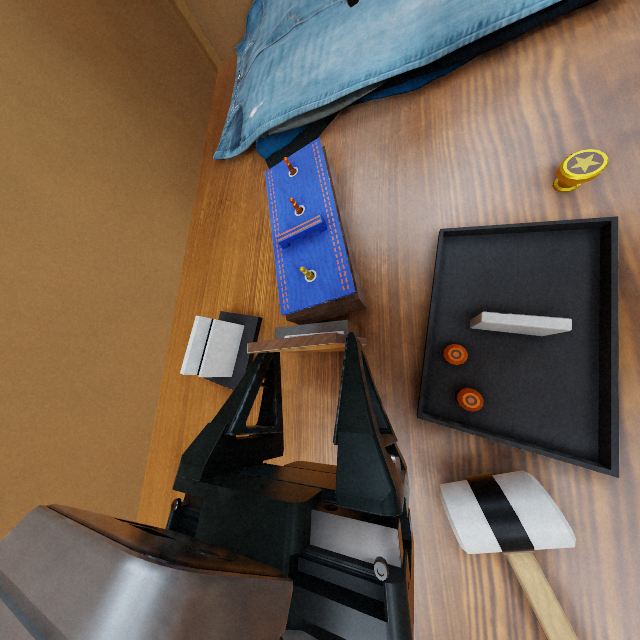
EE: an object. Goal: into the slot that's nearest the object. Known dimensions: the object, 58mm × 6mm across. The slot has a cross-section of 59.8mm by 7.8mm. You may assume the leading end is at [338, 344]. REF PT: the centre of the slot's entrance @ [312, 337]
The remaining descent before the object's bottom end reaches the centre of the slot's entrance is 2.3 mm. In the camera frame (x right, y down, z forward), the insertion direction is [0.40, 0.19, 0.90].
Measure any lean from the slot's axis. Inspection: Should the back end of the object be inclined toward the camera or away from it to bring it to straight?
The back end should be inclined 2° away from the camera.
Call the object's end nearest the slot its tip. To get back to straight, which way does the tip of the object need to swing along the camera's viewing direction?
Toward the camera
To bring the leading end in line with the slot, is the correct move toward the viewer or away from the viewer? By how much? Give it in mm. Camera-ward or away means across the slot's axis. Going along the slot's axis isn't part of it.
32.4 mm away
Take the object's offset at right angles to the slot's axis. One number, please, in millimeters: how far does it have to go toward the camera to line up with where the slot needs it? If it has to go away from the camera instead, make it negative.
-32.4 mm
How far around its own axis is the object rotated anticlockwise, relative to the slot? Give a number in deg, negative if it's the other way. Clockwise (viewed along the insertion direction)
2
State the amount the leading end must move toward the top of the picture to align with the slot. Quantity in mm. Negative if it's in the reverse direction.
0.5
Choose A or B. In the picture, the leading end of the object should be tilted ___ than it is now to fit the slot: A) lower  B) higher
A
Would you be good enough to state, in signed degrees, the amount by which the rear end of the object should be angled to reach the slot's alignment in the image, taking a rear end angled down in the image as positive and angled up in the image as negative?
-4°
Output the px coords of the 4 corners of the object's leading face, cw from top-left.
[314, 344], [364, 339], [364, 345], [315, 350]
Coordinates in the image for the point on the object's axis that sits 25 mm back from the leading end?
[330, 344]
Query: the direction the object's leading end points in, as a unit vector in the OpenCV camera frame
[0.38, 0.12, 0.92]
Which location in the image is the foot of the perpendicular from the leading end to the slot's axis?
[311, 337]
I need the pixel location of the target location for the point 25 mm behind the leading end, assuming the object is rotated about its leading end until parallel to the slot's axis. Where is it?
[329, 342]
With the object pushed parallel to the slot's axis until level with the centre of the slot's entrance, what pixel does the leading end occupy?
[339, 345]
